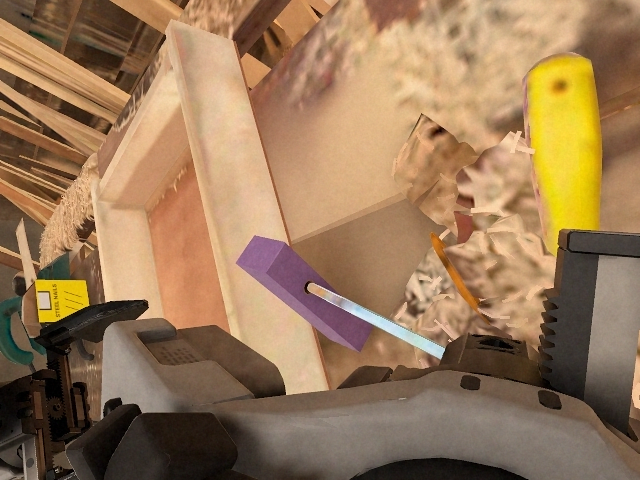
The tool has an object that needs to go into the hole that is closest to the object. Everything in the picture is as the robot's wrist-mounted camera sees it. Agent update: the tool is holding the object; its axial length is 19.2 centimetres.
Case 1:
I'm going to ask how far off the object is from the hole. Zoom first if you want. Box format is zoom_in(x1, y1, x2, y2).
zoom_in(270, 230, 370, 330)
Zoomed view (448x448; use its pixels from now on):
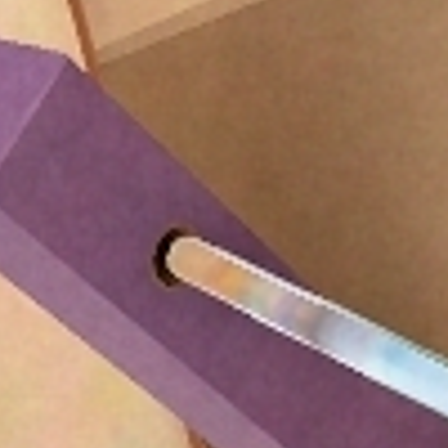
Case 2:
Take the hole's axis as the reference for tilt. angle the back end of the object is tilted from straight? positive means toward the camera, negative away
+18°
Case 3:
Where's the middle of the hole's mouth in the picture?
(176,256)
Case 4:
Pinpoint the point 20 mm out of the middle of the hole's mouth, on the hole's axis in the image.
(265,285)
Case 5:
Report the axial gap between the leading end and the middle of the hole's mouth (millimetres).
1.0
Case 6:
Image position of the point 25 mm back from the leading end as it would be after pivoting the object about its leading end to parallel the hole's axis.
(295,291)
